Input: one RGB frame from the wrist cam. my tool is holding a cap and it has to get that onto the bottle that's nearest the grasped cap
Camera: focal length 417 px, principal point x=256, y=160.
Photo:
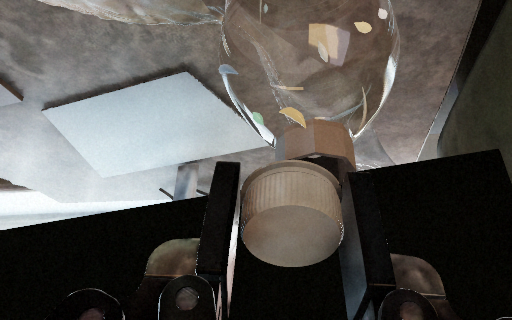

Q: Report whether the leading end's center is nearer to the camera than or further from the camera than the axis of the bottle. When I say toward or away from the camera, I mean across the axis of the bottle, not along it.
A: further
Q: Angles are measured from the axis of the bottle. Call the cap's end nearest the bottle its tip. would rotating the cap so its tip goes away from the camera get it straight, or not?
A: no
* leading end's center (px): x=290, y=197
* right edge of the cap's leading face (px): x=342, y=195
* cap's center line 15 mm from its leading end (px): x=291, y=236
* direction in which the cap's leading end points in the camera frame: [0.05, -0.65, 0.75]
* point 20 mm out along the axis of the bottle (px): x=319, y=235
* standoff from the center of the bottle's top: 7.1 mm
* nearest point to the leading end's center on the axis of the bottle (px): x=317, y=194
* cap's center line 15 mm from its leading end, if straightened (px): x=292, y=245
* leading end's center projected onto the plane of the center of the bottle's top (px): x=290, y=176
